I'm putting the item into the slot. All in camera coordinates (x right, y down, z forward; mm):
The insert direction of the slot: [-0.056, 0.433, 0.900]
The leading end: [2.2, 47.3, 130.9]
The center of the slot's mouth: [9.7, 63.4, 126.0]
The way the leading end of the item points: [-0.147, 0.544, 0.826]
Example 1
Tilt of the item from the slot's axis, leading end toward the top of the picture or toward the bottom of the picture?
Down
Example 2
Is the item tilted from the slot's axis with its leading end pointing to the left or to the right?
Left
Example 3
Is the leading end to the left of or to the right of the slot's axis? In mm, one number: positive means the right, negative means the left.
-7.6
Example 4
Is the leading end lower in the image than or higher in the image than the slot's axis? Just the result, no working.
Higher
